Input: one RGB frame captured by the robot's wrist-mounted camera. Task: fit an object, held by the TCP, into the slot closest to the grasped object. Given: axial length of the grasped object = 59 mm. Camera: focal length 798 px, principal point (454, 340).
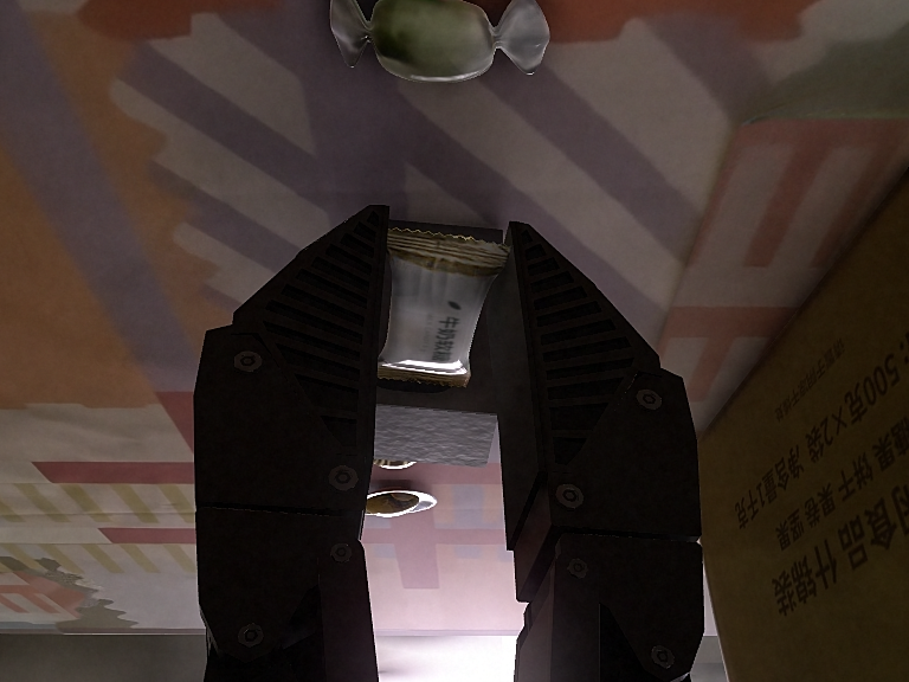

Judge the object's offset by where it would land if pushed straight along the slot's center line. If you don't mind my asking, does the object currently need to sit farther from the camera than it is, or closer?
farther
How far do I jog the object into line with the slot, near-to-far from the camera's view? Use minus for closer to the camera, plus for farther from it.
+2.5 mm
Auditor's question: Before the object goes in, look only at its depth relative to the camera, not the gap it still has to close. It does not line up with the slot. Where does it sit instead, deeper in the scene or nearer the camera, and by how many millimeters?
Nearer the camera, 2.5 mm
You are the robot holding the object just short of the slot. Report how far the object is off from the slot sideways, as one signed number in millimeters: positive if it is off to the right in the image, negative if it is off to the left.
+2.4 mm
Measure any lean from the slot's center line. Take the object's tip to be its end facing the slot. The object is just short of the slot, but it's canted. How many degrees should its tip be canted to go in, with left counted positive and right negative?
-4°
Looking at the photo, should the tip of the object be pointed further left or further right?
It should be pointed further right.
